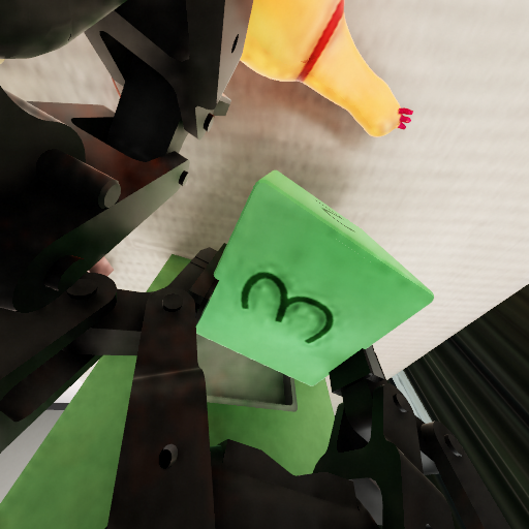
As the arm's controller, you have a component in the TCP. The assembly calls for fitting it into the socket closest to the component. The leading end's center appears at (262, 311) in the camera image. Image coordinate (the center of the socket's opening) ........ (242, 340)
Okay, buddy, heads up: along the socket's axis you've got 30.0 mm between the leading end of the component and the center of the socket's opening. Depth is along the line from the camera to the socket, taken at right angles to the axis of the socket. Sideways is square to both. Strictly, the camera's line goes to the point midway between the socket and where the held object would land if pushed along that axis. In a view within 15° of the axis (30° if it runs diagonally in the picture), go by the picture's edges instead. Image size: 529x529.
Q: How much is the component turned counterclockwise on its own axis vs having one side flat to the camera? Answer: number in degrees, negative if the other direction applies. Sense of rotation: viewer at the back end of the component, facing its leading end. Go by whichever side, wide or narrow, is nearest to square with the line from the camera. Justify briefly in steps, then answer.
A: Across its leading end, its midline runs from (213, 286) to (305, 334)
Square to the camera, that would run from (223, 276) to (304, 350)
So it's rolled about 22° counterclockwise
Answer: 22

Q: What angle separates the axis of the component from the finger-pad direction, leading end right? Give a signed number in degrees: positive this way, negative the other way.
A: -3

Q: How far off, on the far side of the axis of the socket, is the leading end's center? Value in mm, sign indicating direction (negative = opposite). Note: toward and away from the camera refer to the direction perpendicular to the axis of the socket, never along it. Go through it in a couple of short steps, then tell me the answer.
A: Leading end at (262, 311), socket at (242, 340)
Gap along the axis ≈ 30.0 mm
Pushed straight in, it lands at (246, 334)
Its miss has a component of 6.9 px away from the camera
Scale that way ≈ 1.22 px/mm
Offset = 6.9 / 1.22 = 5.7 mm
Answer: 5.7

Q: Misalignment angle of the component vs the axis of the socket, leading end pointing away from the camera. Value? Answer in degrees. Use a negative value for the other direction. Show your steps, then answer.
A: If it were straight, the component would be seen about 42° from end-on
It's seen about 50° from end-on
Its back end leans 50 - 42 = 8° away from the camera, so its leading end points toward the camera
Answer: -8

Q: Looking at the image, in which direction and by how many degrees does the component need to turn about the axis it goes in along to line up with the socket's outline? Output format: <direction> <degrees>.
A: counterclockwise 10

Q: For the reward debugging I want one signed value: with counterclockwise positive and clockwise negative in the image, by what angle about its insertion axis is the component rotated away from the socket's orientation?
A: -10°

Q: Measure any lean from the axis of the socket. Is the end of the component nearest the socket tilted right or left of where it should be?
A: left

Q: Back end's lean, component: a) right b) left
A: a
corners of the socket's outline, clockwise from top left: (204, 290), (283, 311), (293, 405), (169, 390)
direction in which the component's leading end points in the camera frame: [-0.51, 0.72, 0.47]
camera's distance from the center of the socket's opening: 14.2 cm
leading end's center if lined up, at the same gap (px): (258, 317)
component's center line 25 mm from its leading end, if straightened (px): (279, 286)
